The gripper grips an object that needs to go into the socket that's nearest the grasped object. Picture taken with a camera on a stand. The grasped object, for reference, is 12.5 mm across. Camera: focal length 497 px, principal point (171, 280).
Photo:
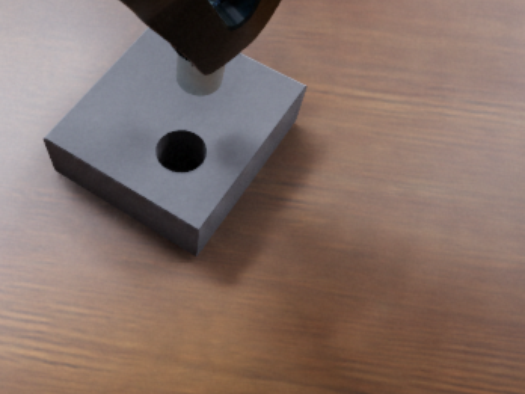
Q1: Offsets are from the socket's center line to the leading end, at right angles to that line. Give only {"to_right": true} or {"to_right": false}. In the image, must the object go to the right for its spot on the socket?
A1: {"to_right": false}
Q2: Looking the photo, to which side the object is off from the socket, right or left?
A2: Right
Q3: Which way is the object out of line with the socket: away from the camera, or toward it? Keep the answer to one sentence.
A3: It is out of line away from the camera.
